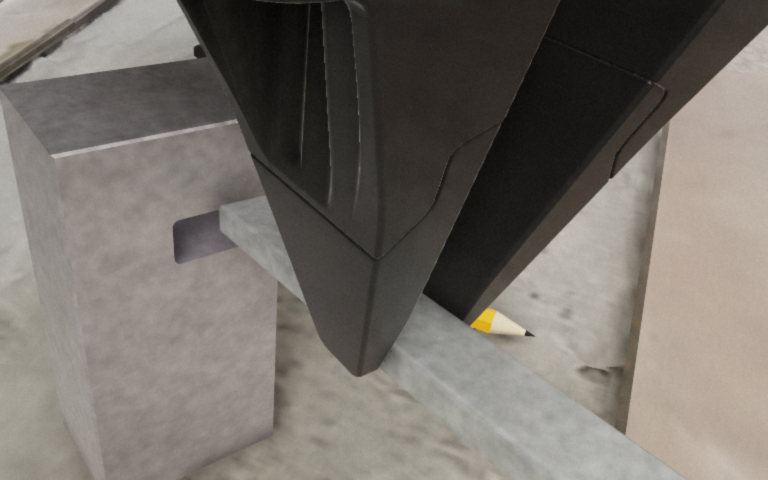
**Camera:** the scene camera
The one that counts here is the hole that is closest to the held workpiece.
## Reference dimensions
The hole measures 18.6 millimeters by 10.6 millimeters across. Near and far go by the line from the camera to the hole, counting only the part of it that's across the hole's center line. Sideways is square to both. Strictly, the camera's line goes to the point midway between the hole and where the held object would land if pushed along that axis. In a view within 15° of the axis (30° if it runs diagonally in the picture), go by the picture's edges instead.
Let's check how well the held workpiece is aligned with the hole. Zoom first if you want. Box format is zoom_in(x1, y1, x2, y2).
zoom_in(100, 70, 320, 290)
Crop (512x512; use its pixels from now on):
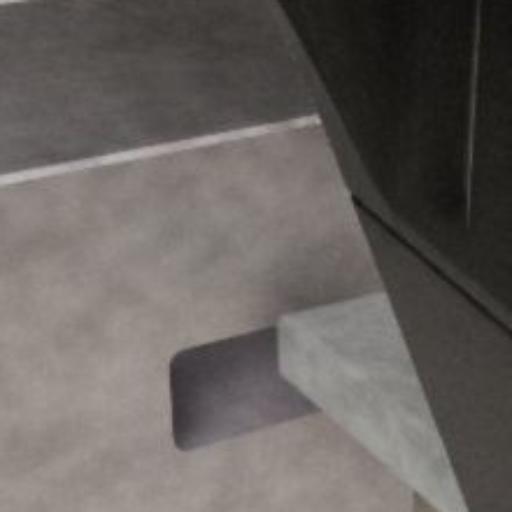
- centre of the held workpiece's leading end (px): x=348, y=327
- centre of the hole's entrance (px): x=270, y=377
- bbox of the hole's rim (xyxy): [167, 302, 363, 455]
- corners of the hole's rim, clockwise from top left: x=167, y=353, x=363, y=302, x=362, y=399, x=174, y=455
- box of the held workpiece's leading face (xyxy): [273, 280, 418, 376]
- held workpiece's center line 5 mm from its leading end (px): x=376, y=349
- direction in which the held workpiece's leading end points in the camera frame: [-0.61, -0.40, 0.68]
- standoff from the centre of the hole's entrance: 4.6 mm
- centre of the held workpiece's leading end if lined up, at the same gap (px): x=294, y=403
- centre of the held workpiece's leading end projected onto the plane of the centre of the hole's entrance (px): x=322, y=303

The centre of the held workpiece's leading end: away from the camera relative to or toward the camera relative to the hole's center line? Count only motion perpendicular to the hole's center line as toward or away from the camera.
toward

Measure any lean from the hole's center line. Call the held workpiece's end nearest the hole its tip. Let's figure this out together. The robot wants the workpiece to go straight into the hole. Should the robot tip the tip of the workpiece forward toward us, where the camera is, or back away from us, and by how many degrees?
Forward toward us, 5 degrees.

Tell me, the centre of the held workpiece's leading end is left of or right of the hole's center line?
right

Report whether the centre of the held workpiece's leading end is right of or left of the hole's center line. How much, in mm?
right, 7.9 mm

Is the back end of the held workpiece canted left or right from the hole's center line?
right
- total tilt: 6 degrees
